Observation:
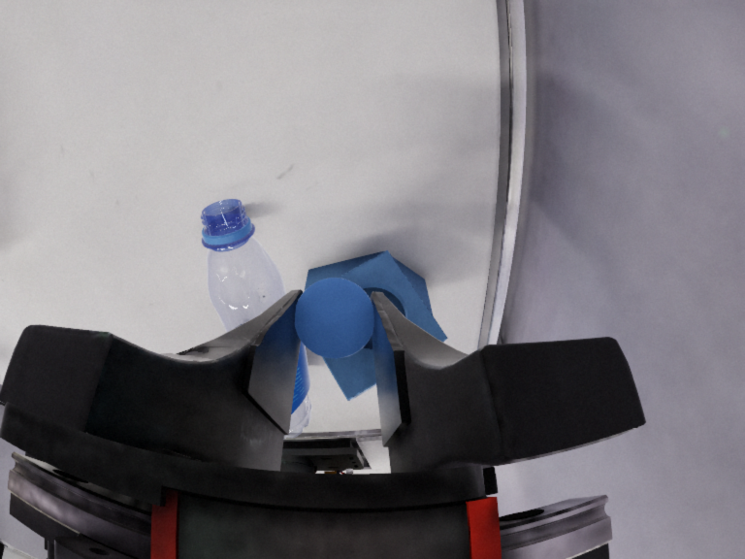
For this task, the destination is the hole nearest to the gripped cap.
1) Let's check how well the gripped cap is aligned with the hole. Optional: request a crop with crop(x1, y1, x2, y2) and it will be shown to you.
crop(220, 230, 450, 460)
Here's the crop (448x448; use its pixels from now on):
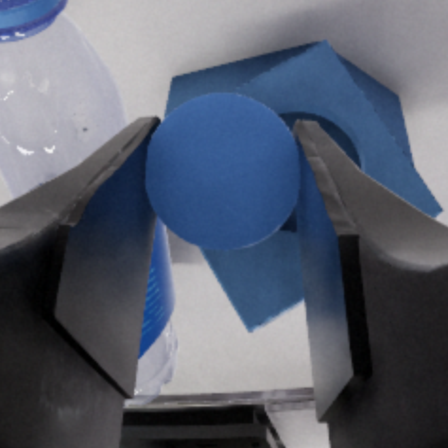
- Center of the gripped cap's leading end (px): (226, 174)
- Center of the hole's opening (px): (297, 165)
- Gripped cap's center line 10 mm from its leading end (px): (222, 171)
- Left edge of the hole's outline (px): (230, 164)
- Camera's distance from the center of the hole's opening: 17.4 cm
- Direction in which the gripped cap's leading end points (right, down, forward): [-0.01, 0.19, 0.98]
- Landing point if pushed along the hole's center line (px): (237, 206)

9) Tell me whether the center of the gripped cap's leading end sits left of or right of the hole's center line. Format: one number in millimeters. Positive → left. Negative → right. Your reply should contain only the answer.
15.9

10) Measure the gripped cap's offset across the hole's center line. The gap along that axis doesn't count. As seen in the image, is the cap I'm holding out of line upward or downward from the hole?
downward

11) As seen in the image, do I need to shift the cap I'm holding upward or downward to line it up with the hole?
upward

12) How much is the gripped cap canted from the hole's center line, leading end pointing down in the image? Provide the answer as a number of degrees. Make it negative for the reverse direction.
-11

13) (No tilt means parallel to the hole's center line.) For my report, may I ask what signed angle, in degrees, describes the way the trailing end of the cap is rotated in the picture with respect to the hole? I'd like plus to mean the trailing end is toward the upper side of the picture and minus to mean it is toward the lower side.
-11°
